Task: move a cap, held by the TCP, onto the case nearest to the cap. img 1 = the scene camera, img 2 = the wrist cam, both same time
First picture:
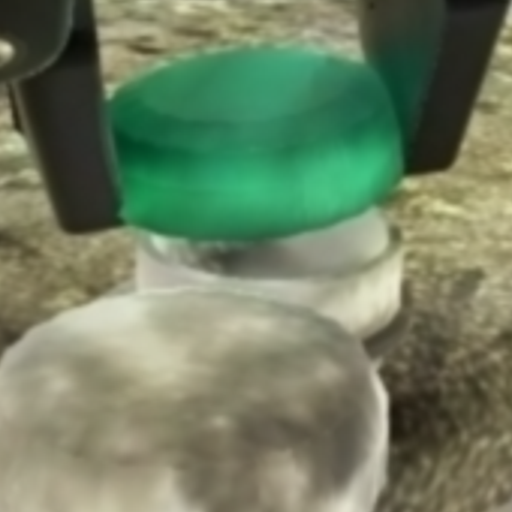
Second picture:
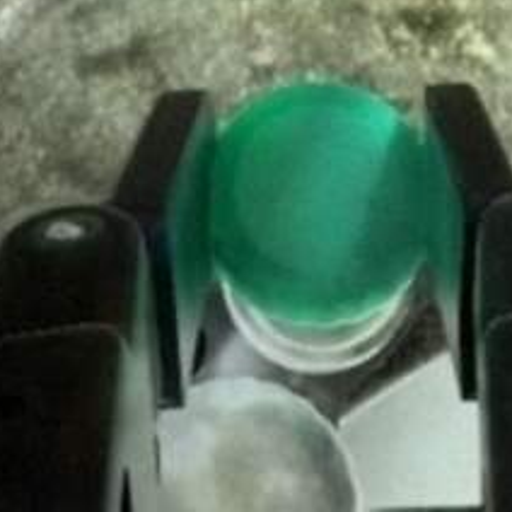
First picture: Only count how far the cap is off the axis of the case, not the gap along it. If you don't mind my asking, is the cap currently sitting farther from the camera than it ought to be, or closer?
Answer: farther
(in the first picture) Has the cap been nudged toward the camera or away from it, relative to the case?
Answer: Away from it
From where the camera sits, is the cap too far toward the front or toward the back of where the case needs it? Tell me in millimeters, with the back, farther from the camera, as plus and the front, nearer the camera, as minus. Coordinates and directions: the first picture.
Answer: +5.5 mm
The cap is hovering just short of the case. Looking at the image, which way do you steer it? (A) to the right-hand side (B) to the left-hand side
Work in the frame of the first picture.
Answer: A
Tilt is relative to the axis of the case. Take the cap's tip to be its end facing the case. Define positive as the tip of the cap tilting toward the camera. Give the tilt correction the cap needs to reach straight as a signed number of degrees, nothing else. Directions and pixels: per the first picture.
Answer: 4.4
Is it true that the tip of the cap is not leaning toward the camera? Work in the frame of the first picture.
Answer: Yes
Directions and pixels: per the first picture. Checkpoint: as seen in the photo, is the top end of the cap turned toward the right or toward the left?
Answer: left
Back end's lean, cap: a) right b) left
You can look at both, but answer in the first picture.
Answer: b
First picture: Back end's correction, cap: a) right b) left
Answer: a
